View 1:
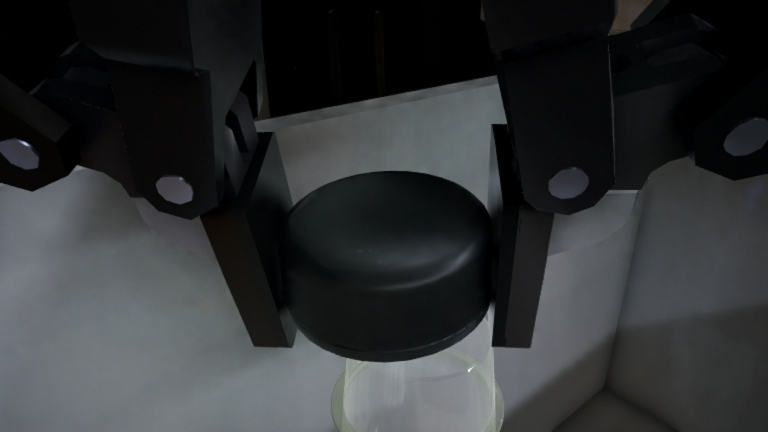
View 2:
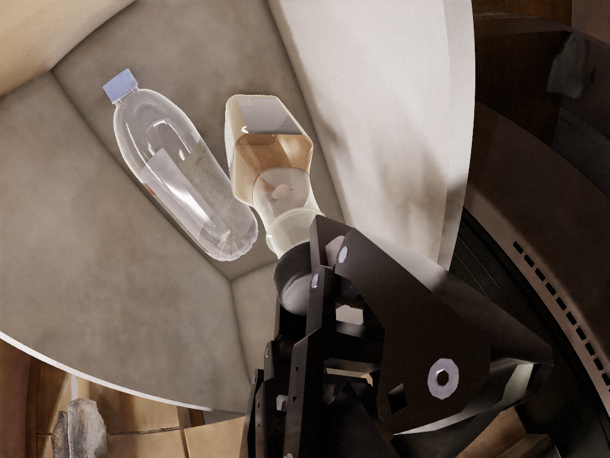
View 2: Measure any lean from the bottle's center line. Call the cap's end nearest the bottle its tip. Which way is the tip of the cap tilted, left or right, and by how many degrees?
Right, 4 degrees
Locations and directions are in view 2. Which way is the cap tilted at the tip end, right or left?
Right
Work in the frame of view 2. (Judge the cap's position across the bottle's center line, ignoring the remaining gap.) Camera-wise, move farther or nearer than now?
Farther
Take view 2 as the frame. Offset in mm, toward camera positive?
8.2 mm
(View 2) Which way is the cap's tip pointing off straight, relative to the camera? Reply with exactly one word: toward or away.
away
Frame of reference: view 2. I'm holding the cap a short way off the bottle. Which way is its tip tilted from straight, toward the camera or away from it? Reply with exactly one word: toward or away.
away
